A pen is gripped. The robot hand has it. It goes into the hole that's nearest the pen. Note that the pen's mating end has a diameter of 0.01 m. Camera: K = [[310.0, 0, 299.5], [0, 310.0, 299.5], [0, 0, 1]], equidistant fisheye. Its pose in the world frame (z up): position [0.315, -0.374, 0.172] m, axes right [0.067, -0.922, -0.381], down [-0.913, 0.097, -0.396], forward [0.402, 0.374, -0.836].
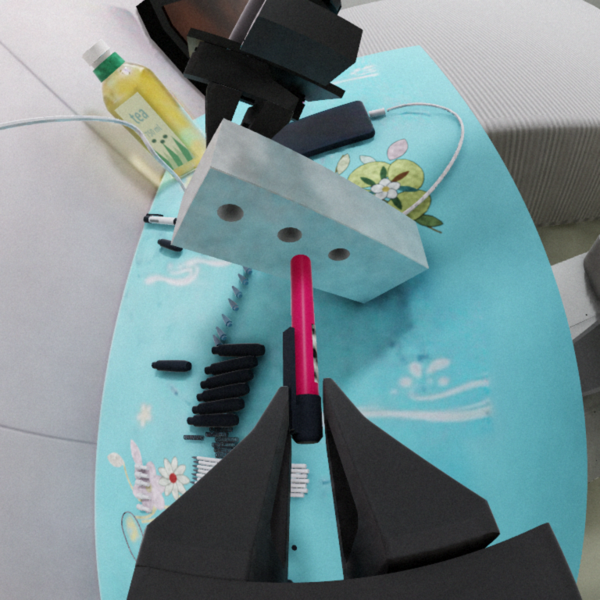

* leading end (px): (300, 260)
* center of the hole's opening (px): (289, 235)
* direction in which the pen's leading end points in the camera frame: [-0.03, -0.83, 0.56]
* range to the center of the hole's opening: 16.2 cm
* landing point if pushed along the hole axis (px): (299, 232)
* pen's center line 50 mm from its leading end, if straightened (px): (304, 362)
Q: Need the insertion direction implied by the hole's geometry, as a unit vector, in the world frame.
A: [0.99, 0.11, 0.00]
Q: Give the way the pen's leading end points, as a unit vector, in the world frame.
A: [0.98, 0.16, -0.13]
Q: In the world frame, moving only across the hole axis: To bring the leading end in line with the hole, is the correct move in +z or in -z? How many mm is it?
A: +z, 0.1 mm
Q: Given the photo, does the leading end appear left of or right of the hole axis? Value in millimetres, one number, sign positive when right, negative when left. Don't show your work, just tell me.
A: 5.1
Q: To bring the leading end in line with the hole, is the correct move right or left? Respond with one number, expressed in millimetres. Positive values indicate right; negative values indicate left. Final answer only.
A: -5.1
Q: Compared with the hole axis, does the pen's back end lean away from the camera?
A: no
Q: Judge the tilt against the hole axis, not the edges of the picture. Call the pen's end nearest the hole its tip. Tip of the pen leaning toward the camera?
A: No
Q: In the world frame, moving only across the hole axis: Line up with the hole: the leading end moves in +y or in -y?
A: +y
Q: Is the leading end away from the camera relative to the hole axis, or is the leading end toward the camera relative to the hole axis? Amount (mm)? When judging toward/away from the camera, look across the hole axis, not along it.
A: toward, 1.9 mm
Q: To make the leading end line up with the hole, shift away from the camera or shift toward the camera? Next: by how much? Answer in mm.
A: away, 1.9 mm
